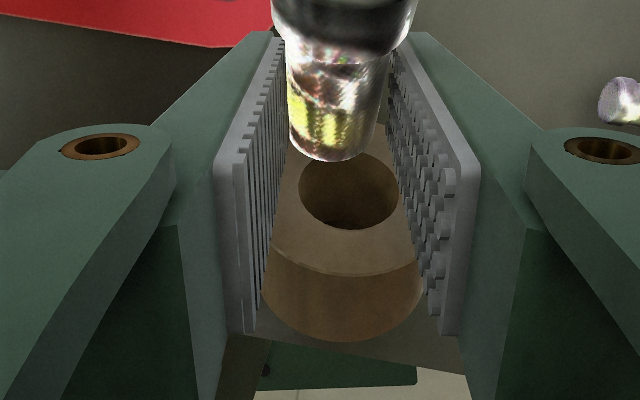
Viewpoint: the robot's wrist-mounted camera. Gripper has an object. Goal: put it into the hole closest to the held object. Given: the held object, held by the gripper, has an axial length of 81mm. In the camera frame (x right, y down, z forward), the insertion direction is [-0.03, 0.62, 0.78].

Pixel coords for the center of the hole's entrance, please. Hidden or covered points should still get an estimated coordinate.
[348, 187]

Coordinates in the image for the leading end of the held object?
[330, 125]

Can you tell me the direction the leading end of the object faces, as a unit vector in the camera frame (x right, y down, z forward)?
[-0.04, 0.51, 0.86]

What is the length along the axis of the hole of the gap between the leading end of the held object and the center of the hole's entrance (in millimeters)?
22.4 mm

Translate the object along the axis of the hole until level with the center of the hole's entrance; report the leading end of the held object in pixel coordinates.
[326, 187]

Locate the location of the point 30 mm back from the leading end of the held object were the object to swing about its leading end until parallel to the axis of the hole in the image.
[336, 9]

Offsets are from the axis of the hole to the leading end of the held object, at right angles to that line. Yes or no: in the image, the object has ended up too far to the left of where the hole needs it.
Yes

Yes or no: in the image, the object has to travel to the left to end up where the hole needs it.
No

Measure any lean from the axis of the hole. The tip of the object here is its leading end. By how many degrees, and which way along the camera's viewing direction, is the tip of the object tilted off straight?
7° away from the camera

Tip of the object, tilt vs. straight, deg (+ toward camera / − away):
-7°

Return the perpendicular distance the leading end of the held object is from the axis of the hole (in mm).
5.7 mm
